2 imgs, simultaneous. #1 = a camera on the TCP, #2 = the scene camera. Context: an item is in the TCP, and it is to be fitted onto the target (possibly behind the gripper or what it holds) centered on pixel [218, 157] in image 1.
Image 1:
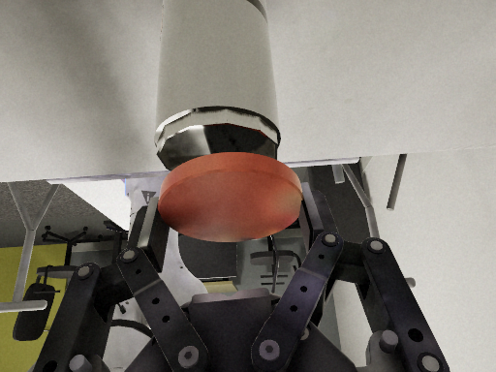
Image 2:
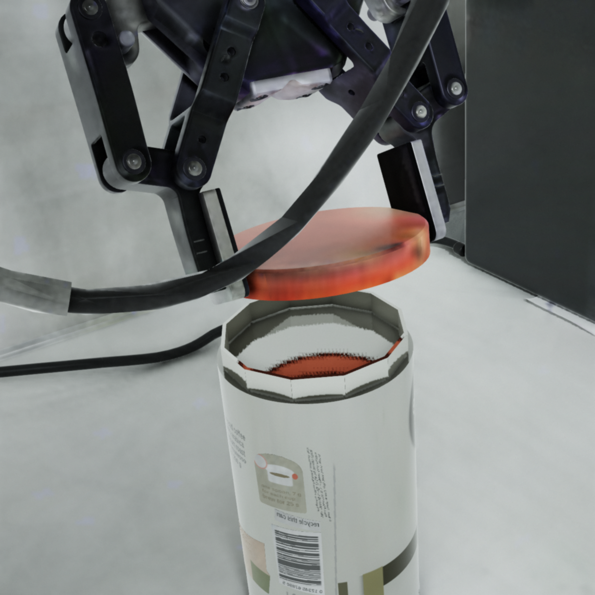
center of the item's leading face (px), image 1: (231, 196)
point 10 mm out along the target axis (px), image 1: (219, 172)
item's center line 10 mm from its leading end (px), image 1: (232, 212)
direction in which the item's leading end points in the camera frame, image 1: [-0.06, -0.83, 0.55]
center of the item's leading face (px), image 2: (323, 263)
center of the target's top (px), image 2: (312, 328)
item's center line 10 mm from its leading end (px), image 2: (319, 236)
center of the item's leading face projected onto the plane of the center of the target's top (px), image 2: (328, 323)
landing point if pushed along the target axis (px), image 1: (230, 156)
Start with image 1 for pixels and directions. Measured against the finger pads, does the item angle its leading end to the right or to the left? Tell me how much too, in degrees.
0°
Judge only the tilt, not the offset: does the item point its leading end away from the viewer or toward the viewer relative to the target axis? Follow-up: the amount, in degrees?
away, 10°
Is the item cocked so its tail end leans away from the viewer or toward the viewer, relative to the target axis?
toward
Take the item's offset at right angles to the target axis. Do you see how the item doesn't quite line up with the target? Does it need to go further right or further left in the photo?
It needs to go further left.
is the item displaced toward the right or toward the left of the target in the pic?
toward the right
